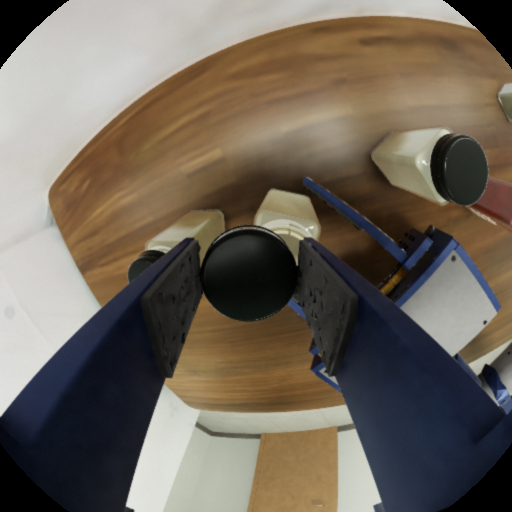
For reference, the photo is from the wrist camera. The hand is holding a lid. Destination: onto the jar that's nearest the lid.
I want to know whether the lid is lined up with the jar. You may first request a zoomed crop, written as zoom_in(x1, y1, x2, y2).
zoom_in(160, 140, 370, 350)
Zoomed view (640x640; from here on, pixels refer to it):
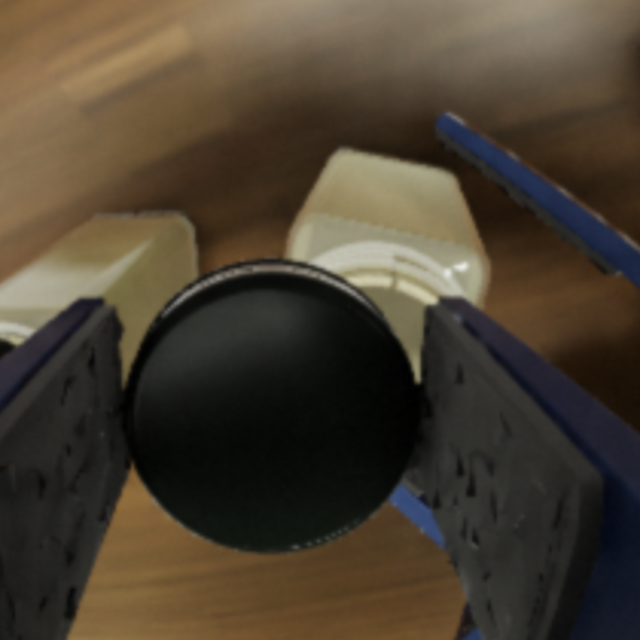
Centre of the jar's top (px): (370, 372)
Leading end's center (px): (270, 397)
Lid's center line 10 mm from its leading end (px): (271, 419)
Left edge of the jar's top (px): (268, 349)
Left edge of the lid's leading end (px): (133, 372)
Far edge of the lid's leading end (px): (251, 520)
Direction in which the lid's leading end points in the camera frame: [-0.05, -0.23, 0.97]
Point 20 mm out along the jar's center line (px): (363, 436)
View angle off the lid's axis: 17°
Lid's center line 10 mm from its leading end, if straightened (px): (257, 434)
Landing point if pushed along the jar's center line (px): (288, 346)
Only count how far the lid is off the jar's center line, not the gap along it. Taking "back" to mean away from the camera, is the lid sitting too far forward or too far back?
too far forward
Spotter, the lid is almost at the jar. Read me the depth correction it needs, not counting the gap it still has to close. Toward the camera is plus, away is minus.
-1 mm
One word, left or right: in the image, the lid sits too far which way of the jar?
left
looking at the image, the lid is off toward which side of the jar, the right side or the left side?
the left side
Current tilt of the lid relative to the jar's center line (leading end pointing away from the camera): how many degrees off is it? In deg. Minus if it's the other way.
15
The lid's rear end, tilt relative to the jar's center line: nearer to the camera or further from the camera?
Nearer
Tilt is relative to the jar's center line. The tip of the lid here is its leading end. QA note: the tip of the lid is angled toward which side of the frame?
Left
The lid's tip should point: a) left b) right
b
